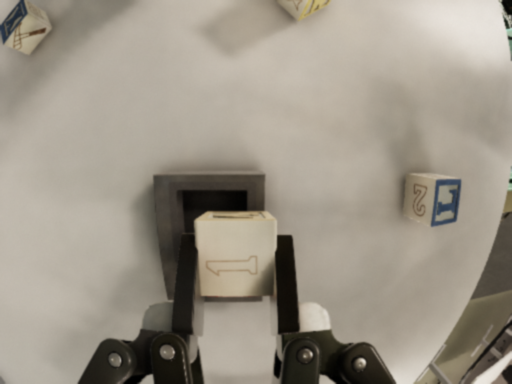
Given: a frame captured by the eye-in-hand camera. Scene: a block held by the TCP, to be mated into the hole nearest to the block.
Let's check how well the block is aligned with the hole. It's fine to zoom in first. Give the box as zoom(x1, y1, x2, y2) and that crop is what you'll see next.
zoom(130, 130, 340, 340)
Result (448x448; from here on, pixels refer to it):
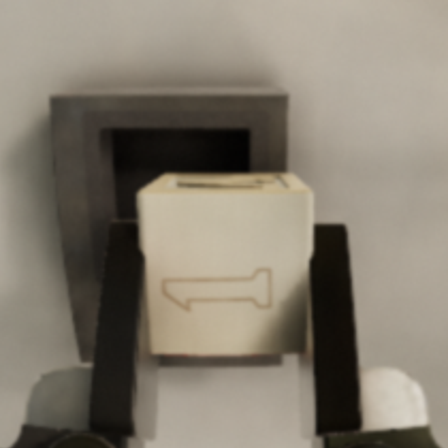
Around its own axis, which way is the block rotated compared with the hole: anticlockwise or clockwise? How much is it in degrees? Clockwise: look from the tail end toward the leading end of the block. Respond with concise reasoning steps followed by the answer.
Across its leading end, its midline runs from (164, 238) to (294, 237)
Matched to the hole, that would run from (164, 238) to (294, 237)
So it's rolled about 0°
=> 0°
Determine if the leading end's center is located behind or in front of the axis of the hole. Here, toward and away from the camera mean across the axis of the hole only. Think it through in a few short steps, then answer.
Leading end at (229, 238), hole at (176, 203)
Gap along the axis ≈ 5.2 mm
Pushed straight in, it lands at (229, 230)
Its miss has a component of 19.8 px away from the viewer
Scale that way ≈ 3.96 px/mm
Offset = 19.8 / 3.96 = 5.0 mm
=> behind
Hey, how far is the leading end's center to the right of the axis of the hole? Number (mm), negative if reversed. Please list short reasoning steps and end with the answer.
Leading end at (229, 238), hole at (176, 203)
Gap along the axis ≈ 5.2 mm
Pushed straight in, it lands at (229, 230)
Its miss has a component of 55.9 px to the right
Scale that way ≈ 4.22 px/mm
Offset = 55.9 / 4.22 = 13.2 mm
=> +13.2
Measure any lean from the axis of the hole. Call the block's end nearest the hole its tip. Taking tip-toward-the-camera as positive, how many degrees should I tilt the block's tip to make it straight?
9 degrees
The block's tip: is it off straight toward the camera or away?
Away, by 9°.
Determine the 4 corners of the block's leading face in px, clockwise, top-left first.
(162, 173), (294, 172), (294, 298), (167, 300)
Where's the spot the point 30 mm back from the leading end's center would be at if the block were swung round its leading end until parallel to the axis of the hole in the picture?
(230, 303)
